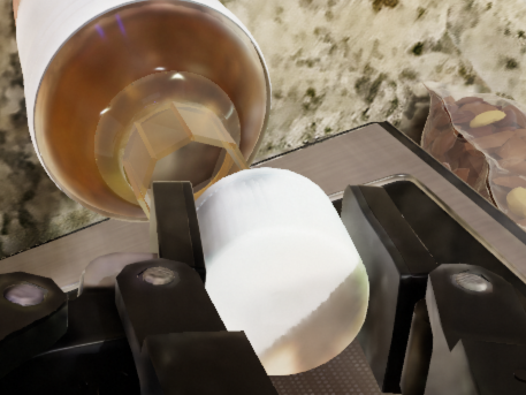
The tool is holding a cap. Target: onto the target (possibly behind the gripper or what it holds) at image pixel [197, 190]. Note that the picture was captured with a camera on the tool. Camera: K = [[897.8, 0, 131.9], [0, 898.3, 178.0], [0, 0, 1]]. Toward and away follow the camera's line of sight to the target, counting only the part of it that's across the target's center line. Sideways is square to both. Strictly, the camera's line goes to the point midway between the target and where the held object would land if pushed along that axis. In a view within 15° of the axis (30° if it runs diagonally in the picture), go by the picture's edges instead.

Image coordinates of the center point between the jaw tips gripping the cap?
(260, 228)
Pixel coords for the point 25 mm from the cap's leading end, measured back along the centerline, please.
(280, 313)
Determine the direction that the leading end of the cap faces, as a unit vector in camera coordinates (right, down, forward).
[0.00, -0.43, 0.90]
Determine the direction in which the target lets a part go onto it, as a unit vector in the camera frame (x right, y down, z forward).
[-0.16, -0.39, 0.91]
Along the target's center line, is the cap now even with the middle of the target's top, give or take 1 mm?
no
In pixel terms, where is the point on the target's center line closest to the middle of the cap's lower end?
(220, 232)
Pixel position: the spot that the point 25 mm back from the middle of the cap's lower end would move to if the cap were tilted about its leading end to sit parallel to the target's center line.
(304, 308)
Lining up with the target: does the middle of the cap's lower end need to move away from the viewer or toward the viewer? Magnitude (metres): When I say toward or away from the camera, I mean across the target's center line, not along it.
toward, 0.0058 m
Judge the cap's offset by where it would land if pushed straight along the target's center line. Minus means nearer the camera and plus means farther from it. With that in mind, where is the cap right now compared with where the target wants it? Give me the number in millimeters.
+5.8 mm
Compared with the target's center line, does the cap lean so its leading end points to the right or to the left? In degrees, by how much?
right, 9°
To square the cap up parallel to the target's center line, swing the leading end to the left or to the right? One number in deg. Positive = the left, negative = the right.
+9
